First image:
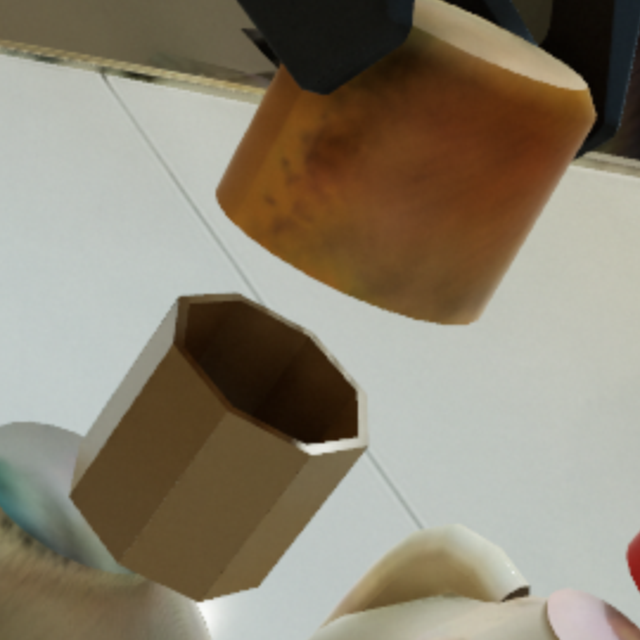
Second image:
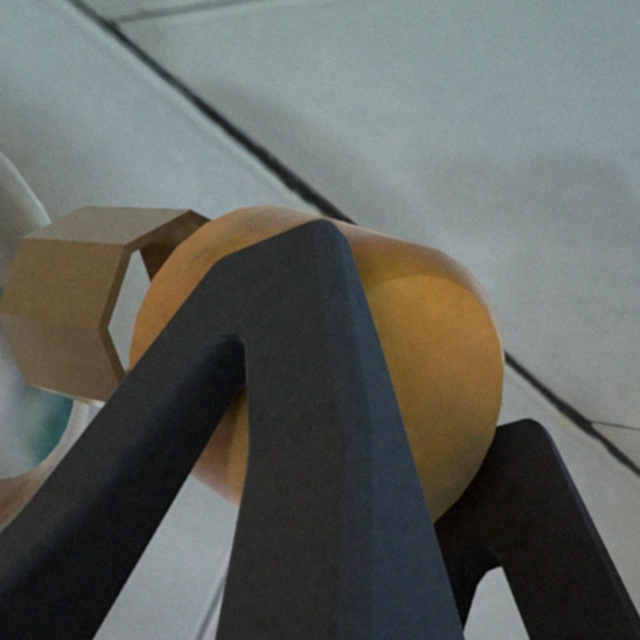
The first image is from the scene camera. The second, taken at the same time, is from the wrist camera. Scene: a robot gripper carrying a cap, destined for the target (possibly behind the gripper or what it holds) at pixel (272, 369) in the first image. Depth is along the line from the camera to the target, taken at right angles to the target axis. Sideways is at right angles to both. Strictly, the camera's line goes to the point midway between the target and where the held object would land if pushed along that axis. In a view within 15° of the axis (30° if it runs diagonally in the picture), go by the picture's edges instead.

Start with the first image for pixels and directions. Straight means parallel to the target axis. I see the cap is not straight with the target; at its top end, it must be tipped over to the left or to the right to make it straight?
It must be tipped to the right.
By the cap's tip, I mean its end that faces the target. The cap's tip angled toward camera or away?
toward
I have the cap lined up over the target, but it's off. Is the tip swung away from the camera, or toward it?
Toward the camera.
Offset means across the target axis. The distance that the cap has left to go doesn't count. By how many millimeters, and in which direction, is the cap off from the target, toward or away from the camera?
3 mm away from the camera
